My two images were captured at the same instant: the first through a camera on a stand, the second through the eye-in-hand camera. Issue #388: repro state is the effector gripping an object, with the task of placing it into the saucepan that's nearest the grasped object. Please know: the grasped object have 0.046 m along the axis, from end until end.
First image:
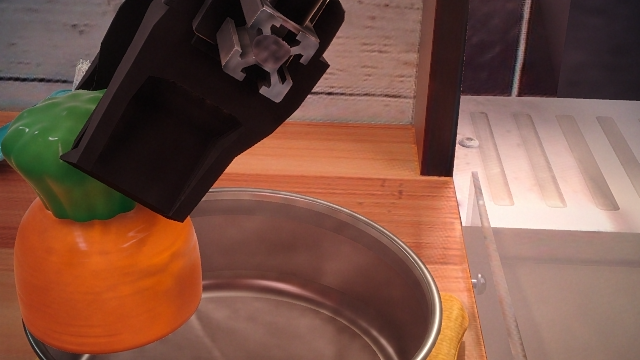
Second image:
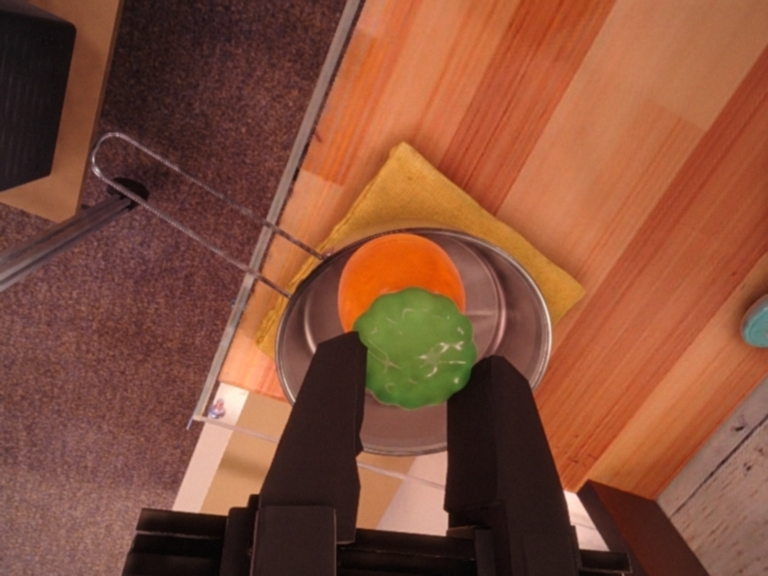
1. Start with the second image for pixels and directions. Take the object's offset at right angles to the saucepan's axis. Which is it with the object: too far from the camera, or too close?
Too close to the camera, 31 mm.
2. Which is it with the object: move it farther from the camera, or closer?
Move it farther from the camera, 31 mm.
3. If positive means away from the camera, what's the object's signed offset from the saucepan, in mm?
-31 mm
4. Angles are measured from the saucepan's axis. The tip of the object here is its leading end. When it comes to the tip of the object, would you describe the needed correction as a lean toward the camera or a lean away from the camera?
Toward
